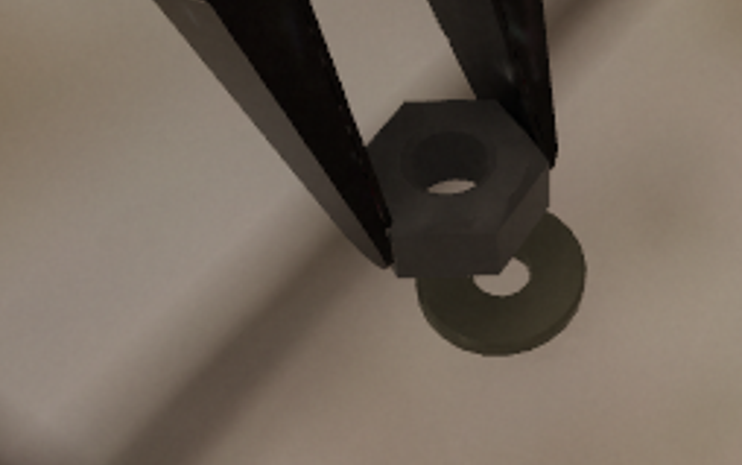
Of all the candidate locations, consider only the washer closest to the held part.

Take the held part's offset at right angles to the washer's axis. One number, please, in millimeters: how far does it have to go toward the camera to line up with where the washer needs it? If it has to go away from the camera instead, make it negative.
+1.6 mm

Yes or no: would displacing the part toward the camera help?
Yes

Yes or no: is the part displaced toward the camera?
No

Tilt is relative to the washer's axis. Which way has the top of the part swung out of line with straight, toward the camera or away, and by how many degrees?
Away from the camera, 6°

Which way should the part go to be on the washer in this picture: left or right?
right

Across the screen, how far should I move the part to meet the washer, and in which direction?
4.4 mm to the right

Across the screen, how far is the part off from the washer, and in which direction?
4.4 mm to the left
